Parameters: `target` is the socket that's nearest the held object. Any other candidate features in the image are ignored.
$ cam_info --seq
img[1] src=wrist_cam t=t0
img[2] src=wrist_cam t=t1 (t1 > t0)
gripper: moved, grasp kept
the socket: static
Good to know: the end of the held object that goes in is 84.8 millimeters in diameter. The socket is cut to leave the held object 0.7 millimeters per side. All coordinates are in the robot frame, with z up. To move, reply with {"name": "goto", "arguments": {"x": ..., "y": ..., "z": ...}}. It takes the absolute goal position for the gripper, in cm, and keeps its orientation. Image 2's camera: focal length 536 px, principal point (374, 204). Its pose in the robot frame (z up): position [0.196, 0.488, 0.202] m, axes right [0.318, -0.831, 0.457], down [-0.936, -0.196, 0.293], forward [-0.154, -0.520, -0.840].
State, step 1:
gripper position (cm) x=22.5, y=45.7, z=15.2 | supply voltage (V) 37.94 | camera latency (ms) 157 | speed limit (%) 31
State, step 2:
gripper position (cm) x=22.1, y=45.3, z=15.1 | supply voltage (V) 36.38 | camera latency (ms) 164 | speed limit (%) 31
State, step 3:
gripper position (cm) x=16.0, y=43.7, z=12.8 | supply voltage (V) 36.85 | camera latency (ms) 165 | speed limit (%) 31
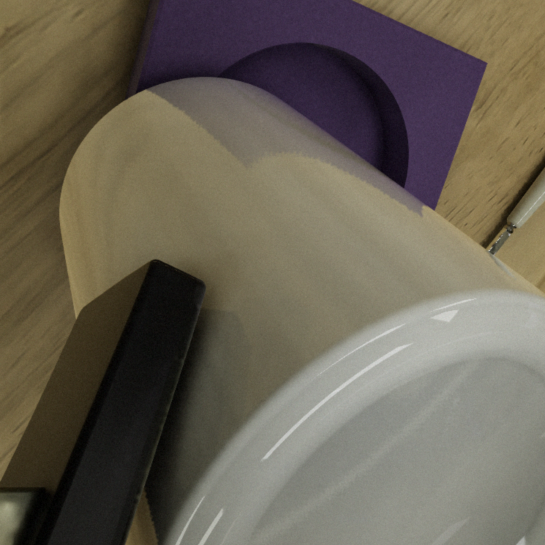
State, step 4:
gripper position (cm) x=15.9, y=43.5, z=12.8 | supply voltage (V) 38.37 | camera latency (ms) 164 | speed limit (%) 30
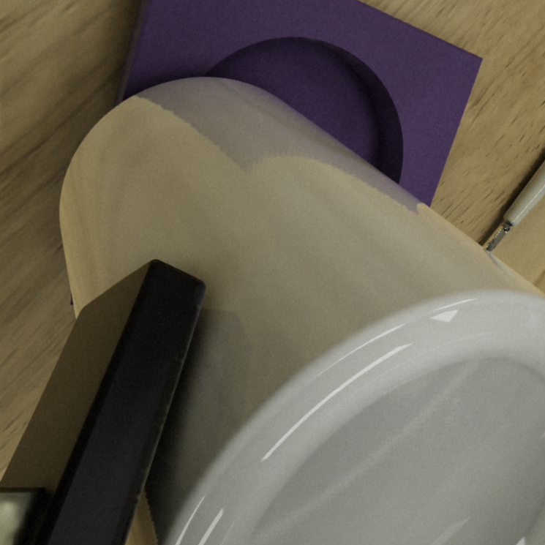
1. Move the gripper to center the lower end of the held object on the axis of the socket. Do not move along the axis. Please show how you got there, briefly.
Now at x=15.9, y=43.5, z=12.8
Move by x=2.0, y=-2.5, z=0.0
x: 15.9 + 2.0 = 17.9
y: 43.5 - 2.5 = 41.0
z: 12.8 + 0.0 = 12.8
Final answer: {"name": "goto", "arguments": {"x": 17.9, "y": 41.0, "z": 12.8}}
